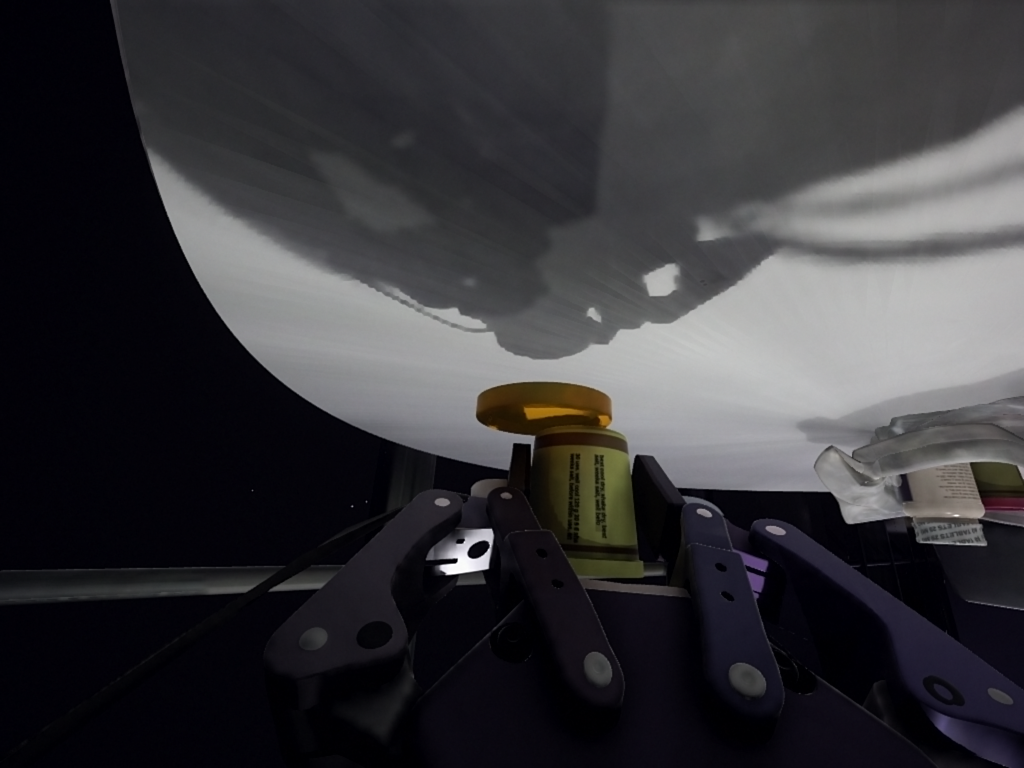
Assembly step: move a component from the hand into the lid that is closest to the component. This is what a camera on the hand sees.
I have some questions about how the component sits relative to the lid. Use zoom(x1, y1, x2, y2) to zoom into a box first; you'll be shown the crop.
zoom(370, 340, 680, 650)
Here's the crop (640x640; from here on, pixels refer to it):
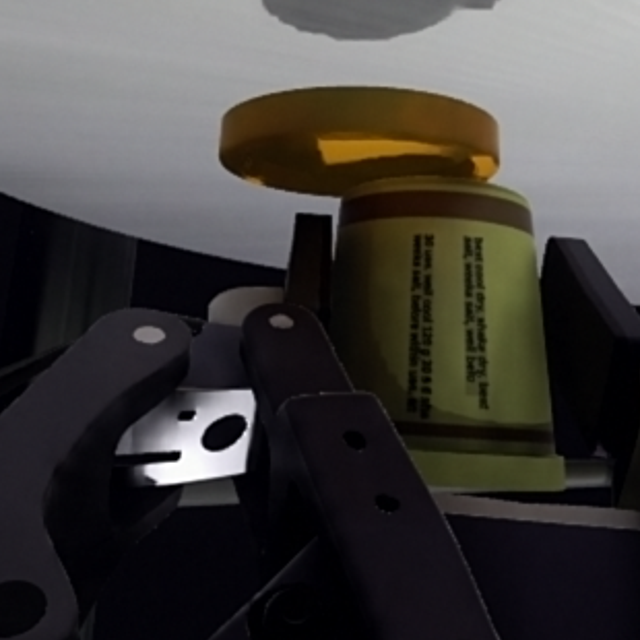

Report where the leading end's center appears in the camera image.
(434, 199)

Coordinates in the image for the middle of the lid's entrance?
(357, 169)

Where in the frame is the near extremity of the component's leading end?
(438, 173)

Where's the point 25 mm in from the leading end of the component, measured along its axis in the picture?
(433, 328)

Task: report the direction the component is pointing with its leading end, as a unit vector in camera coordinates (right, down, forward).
[0.07, -0.93, 0.36]

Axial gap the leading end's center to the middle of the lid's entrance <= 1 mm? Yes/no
Yes

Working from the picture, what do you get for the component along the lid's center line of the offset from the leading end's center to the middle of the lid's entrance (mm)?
1 mm

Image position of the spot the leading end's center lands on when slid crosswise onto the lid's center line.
(357, 174)

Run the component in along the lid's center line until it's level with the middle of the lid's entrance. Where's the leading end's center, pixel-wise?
(434, 195)

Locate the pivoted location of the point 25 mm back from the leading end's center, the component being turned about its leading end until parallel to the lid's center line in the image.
(434, 328)

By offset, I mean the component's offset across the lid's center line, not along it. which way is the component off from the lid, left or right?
right

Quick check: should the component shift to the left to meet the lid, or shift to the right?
It should shift to the left.

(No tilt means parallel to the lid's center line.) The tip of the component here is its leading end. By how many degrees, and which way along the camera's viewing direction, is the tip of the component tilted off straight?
2° away from the camera

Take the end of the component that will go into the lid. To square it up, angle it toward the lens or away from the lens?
Toward the lens

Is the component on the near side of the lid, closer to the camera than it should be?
No

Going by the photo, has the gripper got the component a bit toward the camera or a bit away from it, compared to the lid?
A bit away from the camera, 19 mm.
